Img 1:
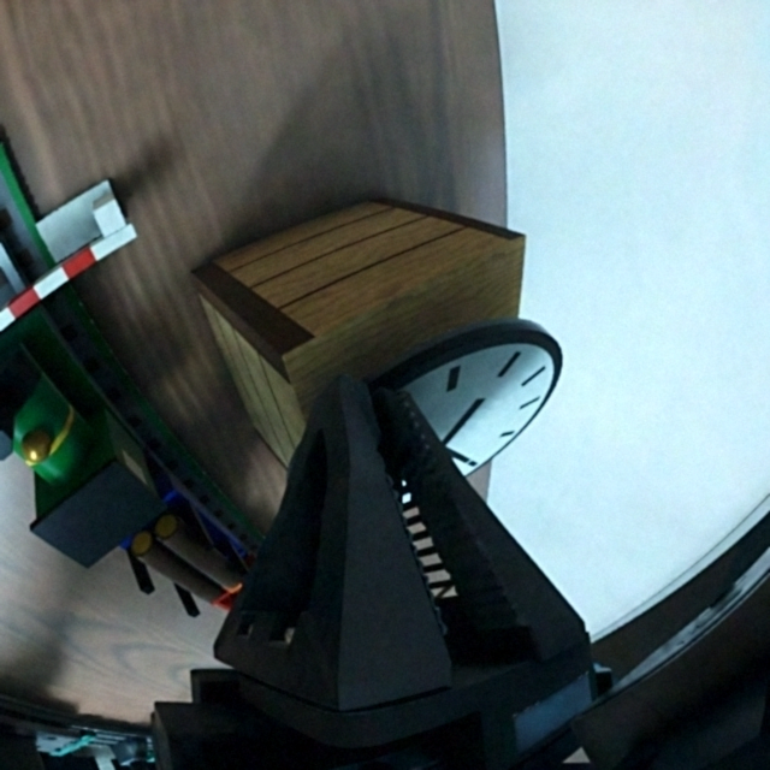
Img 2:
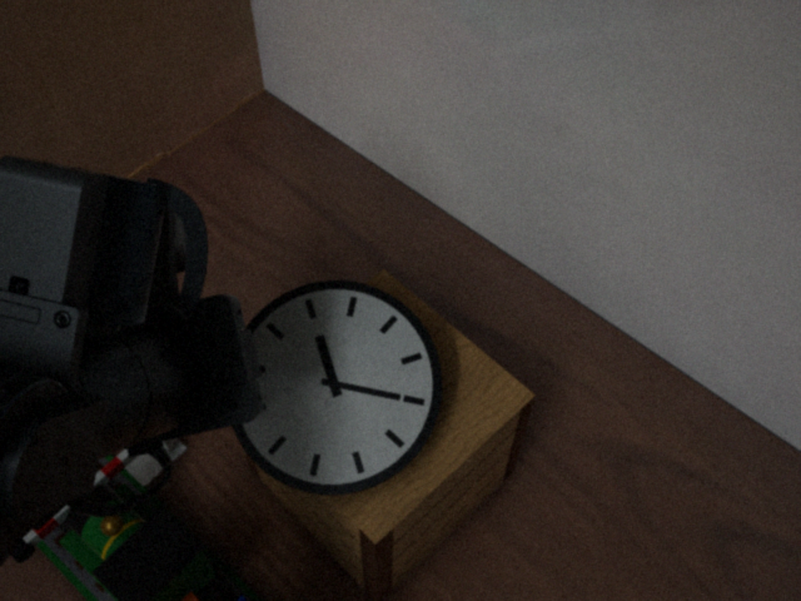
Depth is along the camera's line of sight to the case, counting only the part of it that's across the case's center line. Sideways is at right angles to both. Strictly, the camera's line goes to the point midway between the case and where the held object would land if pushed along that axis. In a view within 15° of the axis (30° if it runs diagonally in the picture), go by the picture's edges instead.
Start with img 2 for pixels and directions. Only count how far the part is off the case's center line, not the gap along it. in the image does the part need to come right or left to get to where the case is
right
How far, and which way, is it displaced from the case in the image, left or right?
29 mm left
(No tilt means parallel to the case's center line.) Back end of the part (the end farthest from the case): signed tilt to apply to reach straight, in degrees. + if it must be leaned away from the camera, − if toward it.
20°
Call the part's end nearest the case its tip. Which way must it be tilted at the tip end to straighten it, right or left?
left
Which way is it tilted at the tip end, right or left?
right
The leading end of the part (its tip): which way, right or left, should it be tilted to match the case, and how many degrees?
Left, 3°
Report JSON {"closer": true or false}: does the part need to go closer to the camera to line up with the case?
{"closer": false}
